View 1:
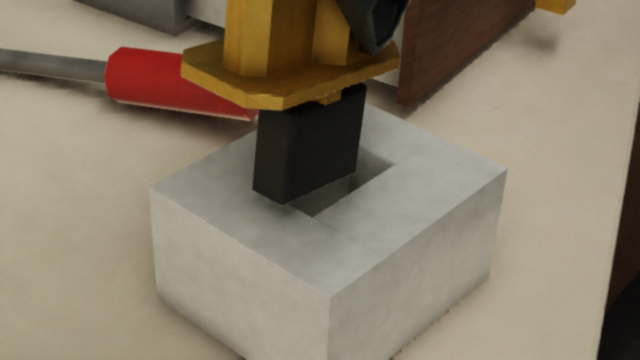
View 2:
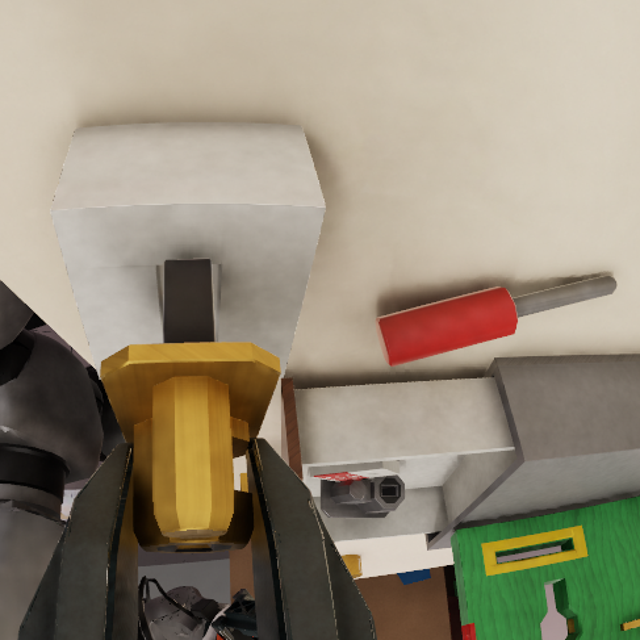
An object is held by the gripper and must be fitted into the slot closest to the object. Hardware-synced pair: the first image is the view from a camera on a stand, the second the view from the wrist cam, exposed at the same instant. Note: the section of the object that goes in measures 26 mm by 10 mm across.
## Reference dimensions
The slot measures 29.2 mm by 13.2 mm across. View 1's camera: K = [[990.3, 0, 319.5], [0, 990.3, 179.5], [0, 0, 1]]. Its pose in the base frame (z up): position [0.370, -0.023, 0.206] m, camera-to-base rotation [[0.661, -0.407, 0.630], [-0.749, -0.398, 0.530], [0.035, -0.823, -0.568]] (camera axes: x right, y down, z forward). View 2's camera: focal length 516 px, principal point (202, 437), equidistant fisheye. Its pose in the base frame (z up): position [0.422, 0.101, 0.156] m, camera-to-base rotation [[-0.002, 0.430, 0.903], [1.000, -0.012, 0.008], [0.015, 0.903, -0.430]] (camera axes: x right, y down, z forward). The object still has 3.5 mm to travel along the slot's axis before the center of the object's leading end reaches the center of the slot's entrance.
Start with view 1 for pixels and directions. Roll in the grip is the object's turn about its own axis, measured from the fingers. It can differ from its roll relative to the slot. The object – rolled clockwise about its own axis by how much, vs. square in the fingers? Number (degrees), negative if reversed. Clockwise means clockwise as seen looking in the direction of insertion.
1
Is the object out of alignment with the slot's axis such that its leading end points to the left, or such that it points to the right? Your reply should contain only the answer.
Left
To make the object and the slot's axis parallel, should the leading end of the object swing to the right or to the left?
Right
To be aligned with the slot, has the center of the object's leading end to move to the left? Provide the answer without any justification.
No
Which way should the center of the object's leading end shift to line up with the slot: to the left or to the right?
Right
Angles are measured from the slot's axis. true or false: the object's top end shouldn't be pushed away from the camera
true
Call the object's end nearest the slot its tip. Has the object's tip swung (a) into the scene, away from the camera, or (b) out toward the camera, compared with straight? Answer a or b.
b
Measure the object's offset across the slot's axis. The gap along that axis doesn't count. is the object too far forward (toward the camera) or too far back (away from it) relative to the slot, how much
too far forward, 8.0 mm
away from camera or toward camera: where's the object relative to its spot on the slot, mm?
toward camera, 8.0 mm
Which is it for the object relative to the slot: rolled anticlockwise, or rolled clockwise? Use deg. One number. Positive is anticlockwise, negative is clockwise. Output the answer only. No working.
-1
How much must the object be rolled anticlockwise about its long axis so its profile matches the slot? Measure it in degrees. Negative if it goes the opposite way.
1
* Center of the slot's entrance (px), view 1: (332, 176)
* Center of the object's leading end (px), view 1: (304, 182)
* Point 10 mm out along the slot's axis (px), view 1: (334, 141)
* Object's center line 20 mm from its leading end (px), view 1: (313, 102)
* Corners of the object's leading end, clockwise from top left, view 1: (248, 191), (325, 158), (357, 174), (281, 209)
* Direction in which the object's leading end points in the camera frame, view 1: [-0.10, 0.87, 0.48]
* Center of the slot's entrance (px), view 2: (189, 308)
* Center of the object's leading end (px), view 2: (188, 291)
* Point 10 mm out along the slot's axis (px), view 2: (189, 340)
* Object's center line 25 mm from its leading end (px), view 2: (190, 391)
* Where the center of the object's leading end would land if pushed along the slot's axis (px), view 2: (188, 280)
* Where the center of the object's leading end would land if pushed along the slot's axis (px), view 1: (304, 195)
